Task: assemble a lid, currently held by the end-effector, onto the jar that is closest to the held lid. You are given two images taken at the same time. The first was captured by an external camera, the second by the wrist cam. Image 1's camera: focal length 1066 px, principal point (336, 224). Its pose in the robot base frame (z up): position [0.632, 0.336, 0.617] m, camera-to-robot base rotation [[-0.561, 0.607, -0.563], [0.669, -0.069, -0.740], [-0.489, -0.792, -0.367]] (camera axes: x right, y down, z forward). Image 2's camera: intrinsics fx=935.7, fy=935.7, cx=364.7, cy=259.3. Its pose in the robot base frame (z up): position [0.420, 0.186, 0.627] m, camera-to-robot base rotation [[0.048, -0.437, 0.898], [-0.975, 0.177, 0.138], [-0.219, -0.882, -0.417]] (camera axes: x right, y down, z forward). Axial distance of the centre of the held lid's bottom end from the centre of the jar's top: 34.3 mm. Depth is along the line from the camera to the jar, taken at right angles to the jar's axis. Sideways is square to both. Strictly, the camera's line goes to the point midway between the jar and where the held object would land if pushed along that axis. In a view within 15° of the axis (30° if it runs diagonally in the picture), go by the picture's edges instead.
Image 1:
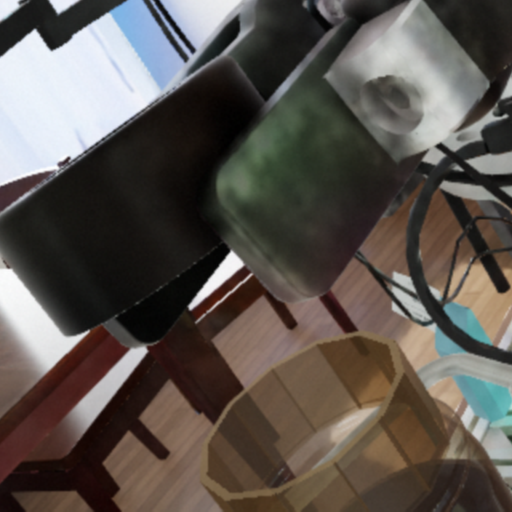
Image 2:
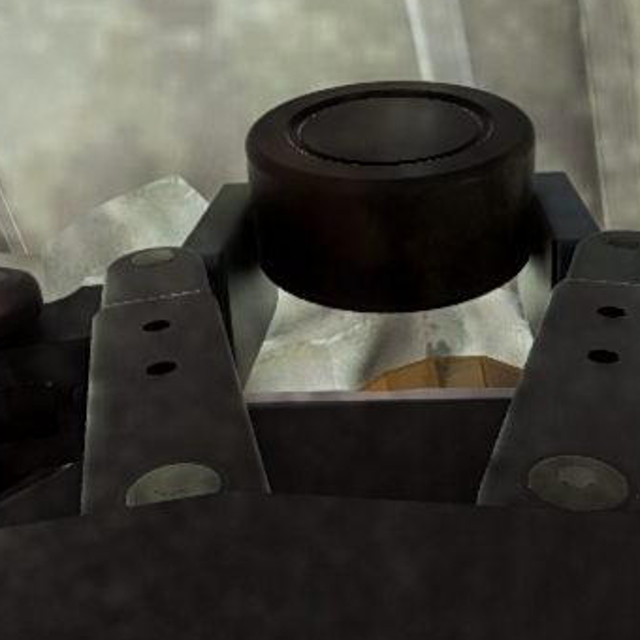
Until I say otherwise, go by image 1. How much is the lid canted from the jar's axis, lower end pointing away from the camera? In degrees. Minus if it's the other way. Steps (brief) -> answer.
Lower end at (185, 243)
10 mm back along its center line: (145, 190)
If it were straight, that would be at (148, 190)
The difference has a component of 3.1 px further from the camera
At about 1.71 px/mm, that's 3.1 / 1.71 = 1.8 mm
Its back end leans asin(1.8 / 10) = 10° that way, so its lower end points nearer to the camera
Answer: -10
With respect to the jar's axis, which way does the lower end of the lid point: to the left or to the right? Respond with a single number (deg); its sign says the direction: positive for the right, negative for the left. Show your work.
Lower end at (185, 243)
10 mm back along its center line: (145, 190)
If it were straight, that would be at (148, 190)
The difference has a component of 3.1 px to the left
At about 6.81 px/mm, that's 3.1 / 6.81 = 0.5 mm
Its back end leans asin(0.5 / 10) = 3° that way, so its lower end points to the right
Answer: +3
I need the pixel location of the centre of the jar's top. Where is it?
(299, 408)
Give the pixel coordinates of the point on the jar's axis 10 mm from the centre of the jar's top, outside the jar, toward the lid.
(267, 363)
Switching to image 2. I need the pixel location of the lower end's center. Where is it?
(394, 240)
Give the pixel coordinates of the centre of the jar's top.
(434, 415)
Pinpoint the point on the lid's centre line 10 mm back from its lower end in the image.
(392, 183)
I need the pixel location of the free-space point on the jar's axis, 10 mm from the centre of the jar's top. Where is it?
(423, 367)
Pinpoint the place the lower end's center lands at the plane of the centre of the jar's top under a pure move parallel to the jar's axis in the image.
(434, 415)
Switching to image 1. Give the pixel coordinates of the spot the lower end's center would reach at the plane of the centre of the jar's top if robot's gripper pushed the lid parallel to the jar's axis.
(299, 408)
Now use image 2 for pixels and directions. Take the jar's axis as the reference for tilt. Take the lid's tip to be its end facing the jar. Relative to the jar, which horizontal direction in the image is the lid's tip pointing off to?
Left
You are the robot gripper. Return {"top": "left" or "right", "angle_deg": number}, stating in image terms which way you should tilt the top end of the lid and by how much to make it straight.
{"top": "left", "angle_deg": 10}
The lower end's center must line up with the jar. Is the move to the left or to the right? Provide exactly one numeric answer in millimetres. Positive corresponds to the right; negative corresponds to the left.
+0.1
